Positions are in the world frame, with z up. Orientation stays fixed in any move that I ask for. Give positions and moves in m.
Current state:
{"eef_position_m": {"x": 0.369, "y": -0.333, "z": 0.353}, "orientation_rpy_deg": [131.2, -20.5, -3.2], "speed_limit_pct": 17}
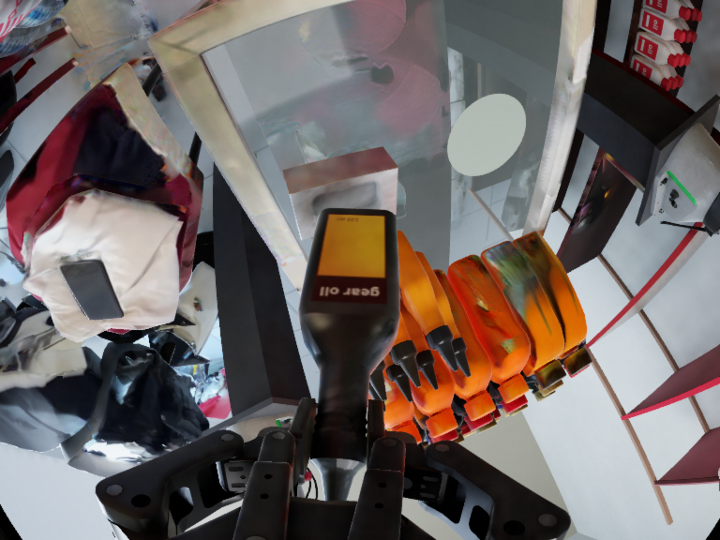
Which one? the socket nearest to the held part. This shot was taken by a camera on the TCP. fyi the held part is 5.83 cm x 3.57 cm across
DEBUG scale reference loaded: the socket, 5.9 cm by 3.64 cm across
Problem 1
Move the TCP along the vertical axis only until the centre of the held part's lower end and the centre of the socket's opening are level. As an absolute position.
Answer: {"x": 0.369, "y": -0.333, "z": 0.328}

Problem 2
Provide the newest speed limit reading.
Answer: 17%
